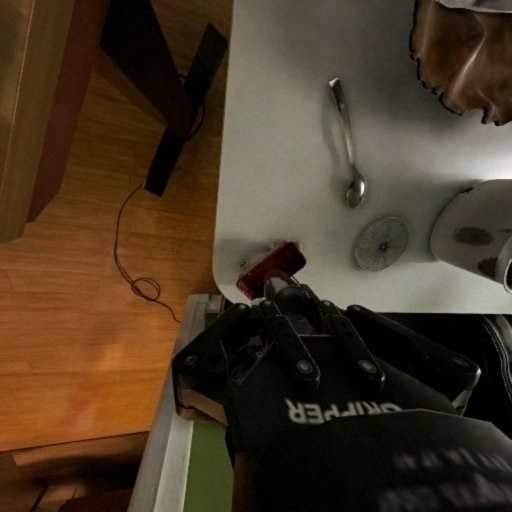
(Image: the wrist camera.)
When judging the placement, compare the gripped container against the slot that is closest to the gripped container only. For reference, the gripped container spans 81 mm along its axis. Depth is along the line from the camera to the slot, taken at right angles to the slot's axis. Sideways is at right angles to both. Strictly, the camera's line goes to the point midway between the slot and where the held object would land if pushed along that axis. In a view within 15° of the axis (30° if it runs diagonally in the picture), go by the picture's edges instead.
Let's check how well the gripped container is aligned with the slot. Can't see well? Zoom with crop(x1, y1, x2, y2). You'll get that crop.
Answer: crop(170, 230, 330, 390)
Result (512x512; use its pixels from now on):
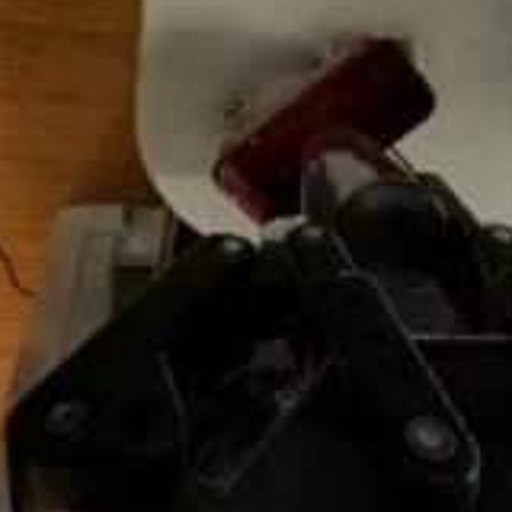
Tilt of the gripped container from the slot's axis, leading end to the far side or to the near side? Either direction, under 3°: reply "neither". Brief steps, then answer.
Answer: If it were straight, the gripped container would be seen about 37° from end-on
It's seen about 17° from end-on
Its tail end leans 37 - 17 = 20° to the near side, so its leading end points to the far side
So: far side
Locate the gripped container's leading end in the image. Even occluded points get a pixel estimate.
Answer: (337, 162)
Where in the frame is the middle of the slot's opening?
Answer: (325, 140)
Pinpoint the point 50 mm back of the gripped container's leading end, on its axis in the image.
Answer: (364, 199)
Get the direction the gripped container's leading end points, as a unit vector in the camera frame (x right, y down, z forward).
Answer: [-0.06, -0.09, 0.99]
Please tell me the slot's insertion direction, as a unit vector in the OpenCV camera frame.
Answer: [-0.18, -0.41, 0.90]
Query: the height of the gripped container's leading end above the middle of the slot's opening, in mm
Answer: 18.0 mm
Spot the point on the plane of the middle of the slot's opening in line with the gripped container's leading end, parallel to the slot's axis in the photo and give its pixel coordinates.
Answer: (325, 140)
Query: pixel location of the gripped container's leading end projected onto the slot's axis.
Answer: (337, 162)
